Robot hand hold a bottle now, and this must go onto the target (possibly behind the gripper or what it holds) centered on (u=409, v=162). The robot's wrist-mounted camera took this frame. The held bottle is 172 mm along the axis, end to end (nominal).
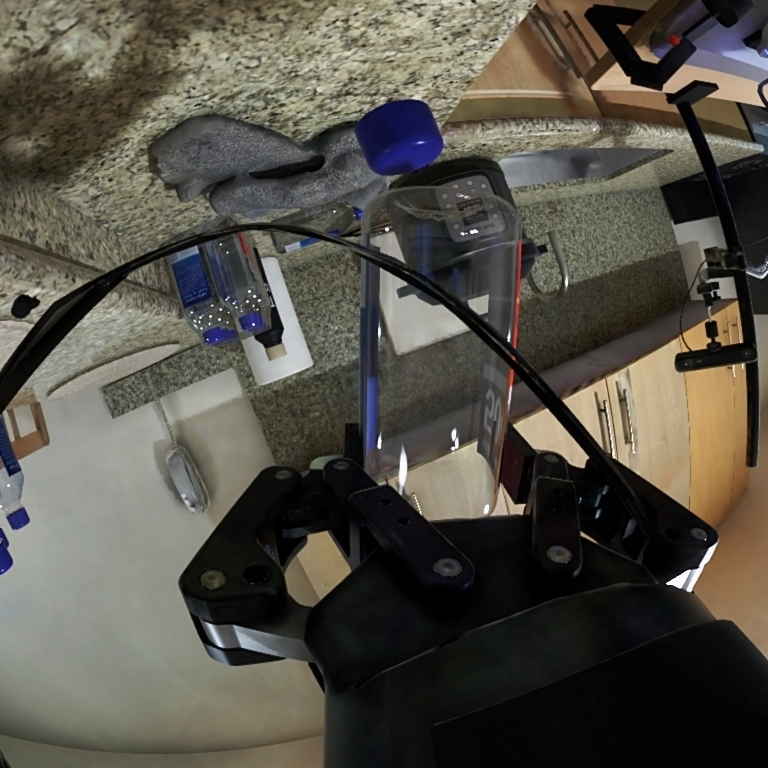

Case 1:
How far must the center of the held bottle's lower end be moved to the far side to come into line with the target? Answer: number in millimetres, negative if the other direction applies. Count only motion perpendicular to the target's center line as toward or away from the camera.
-14.5
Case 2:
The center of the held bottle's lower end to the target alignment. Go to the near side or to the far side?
near side
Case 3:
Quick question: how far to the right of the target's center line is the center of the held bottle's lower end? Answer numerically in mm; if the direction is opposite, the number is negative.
5.6
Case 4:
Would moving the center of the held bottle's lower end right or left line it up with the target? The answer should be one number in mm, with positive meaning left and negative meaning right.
5.6
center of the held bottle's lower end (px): (440, 200)
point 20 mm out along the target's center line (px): (427, 208)
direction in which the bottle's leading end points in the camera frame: [0.02, -0.97, -0.24]
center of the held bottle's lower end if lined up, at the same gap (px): (423, 196)
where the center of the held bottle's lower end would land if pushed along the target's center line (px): (427, 168)
